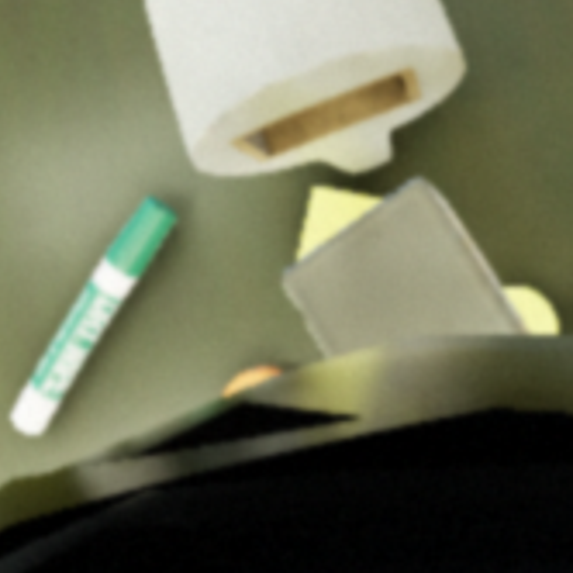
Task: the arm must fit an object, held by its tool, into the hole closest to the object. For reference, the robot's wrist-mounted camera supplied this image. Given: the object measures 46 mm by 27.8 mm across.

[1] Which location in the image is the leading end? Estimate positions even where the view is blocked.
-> (362, 232)
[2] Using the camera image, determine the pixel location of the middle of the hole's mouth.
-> (330, 117)
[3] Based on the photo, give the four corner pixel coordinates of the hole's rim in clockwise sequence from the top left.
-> (240, 138), (401, 72), (411, 101), (270, 157)
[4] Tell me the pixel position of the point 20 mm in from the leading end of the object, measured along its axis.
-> (400, 292)
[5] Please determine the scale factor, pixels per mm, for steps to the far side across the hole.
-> 1.0
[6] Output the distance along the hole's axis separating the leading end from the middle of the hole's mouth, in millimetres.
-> 36.1
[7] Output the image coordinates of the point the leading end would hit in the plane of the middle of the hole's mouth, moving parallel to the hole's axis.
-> (320, 114)
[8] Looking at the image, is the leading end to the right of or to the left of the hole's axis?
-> Left
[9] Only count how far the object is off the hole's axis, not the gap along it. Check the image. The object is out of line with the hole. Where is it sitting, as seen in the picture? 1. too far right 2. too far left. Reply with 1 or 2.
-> 2
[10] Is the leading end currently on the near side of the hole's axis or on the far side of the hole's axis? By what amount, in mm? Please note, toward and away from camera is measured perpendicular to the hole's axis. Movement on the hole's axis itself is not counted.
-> Can't tell exactly from this view: somewhere between 14.0 mm to the near side and 0.0 mm. A closer look or another angle would help.
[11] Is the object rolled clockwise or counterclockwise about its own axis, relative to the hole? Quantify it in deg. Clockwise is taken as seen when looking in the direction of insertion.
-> 6° counterclockwise
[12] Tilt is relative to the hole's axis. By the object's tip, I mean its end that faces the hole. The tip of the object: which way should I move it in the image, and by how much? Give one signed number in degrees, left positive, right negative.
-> -12°
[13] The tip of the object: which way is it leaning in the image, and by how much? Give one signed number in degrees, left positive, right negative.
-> 12°
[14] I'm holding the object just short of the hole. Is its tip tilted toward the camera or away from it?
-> Away from the camera.
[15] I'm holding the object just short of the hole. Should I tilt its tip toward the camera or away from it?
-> Toward the camera.
